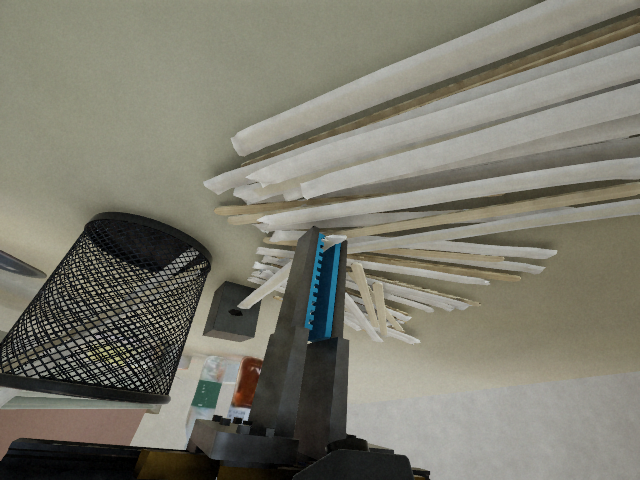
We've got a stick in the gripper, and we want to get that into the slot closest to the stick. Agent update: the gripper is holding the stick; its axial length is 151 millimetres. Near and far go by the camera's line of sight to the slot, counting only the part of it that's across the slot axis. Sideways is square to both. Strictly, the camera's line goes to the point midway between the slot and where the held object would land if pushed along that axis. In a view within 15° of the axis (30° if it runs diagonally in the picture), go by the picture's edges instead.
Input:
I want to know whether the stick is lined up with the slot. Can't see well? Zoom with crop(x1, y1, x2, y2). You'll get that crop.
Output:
crop(190, 270, 290, 370)
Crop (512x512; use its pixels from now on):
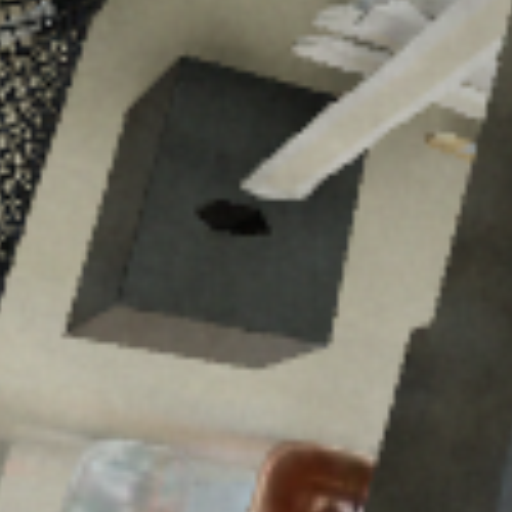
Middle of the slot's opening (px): [234, 219]
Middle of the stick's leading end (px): [269, 191]
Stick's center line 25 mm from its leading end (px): [317, 154]
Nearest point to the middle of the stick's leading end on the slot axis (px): [236, 217]
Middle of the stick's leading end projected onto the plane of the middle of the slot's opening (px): [267, 192]
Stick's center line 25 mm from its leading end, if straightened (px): [320, 160]
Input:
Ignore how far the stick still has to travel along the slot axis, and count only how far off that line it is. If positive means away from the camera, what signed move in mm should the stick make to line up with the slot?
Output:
-7.0 mm
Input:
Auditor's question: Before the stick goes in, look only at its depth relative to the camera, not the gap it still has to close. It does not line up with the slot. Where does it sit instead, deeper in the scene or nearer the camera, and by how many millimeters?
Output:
Deeper in the scene, 7.0 mm
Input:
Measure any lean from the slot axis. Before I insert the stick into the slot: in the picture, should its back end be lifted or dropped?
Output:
Dropped
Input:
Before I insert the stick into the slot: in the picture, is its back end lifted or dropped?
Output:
Lifted
